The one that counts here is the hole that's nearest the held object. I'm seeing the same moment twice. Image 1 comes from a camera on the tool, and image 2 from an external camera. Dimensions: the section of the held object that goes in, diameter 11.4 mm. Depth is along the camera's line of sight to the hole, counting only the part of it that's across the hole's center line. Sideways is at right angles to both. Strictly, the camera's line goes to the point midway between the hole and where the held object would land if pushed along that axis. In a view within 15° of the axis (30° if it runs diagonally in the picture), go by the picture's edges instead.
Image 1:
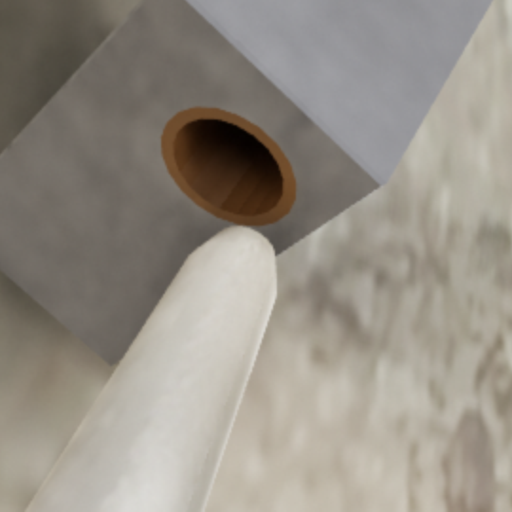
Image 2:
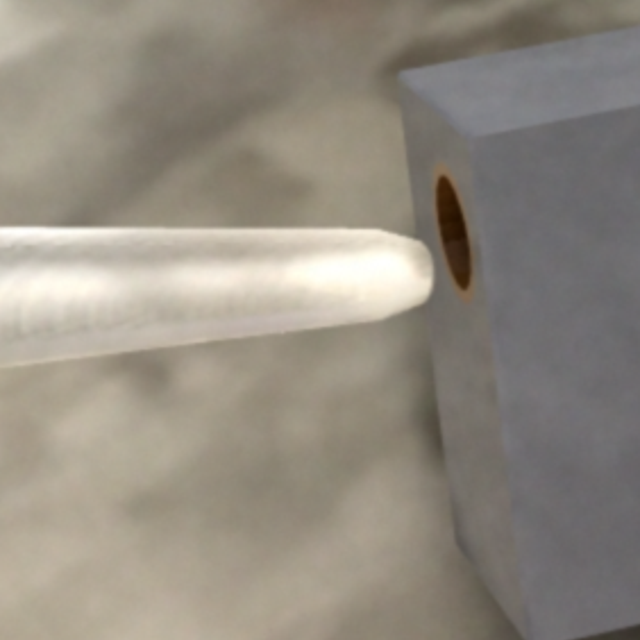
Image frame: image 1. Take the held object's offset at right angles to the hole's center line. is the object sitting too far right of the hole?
yes
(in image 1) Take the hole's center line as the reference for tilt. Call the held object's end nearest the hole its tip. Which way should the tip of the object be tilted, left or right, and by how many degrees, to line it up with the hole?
Right, 5 degrees
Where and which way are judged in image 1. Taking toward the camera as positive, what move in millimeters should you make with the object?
3 mm
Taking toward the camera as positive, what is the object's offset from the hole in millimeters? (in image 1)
-3 mm
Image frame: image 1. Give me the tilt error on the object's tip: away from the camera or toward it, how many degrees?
Away from the camera, 9°
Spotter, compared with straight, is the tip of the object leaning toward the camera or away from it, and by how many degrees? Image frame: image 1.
Away from the camera, 9°
